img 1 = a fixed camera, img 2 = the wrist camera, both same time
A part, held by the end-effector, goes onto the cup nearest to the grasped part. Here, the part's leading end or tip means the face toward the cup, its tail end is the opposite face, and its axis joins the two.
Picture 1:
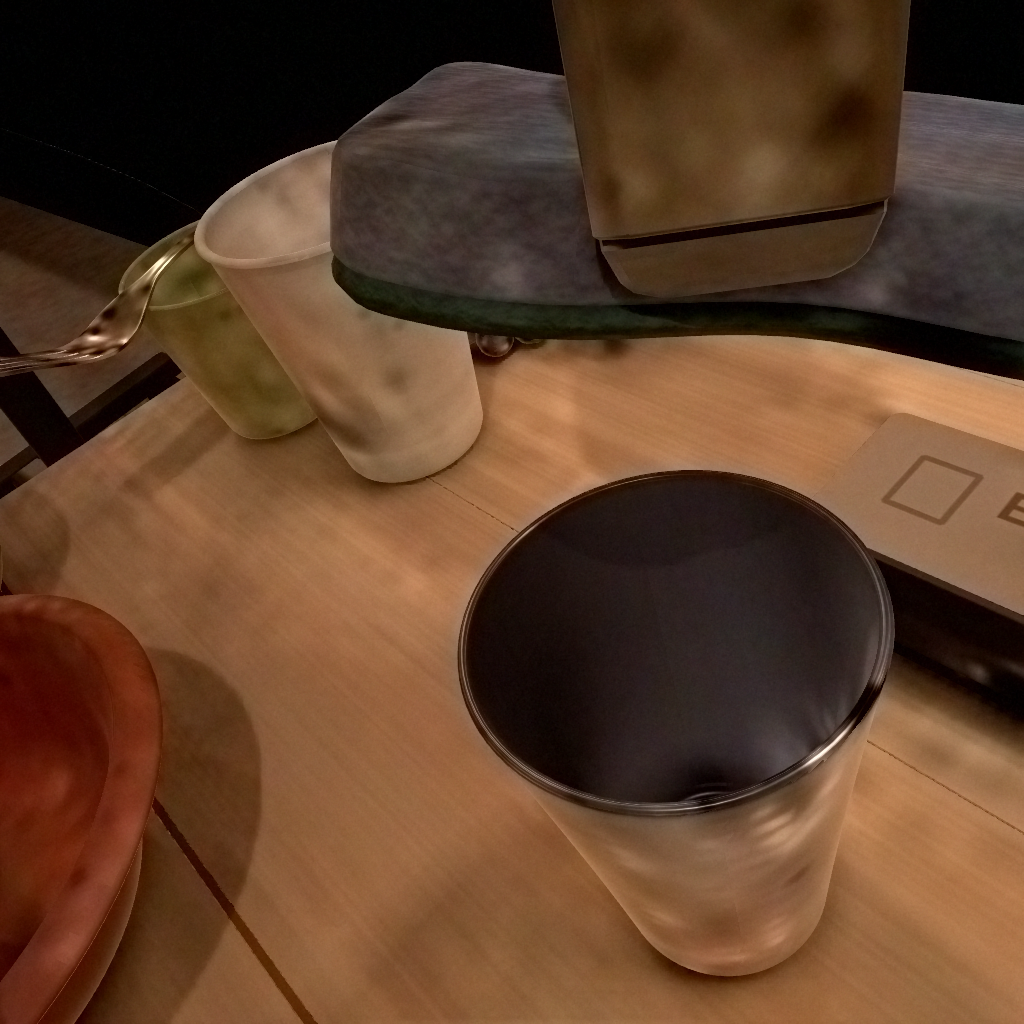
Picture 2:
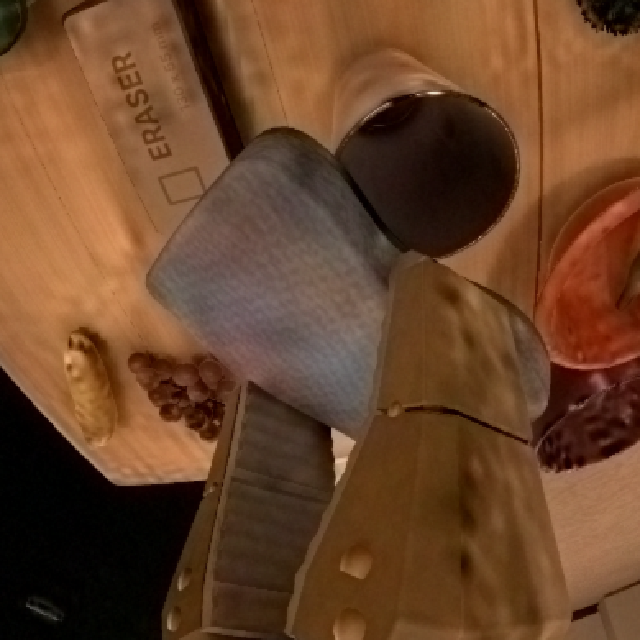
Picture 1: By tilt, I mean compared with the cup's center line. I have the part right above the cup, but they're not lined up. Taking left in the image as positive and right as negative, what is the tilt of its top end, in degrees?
-16°

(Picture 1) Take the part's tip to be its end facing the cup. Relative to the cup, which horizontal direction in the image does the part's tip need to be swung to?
Right

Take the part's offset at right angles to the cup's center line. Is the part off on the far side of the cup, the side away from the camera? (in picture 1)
Yes

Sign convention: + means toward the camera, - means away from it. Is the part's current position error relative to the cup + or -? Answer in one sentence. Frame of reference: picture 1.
The error is -.

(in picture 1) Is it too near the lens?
No

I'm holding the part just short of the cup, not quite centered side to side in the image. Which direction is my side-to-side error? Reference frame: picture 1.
Rightward.

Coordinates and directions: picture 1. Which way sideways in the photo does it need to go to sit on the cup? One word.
left

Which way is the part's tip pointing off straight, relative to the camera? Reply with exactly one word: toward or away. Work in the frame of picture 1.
toward

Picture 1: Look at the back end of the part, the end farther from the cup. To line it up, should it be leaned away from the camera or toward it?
Toward it

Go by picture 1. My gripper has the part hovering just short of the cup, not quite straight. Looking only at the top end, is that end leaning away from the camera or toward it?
Away from the camera.
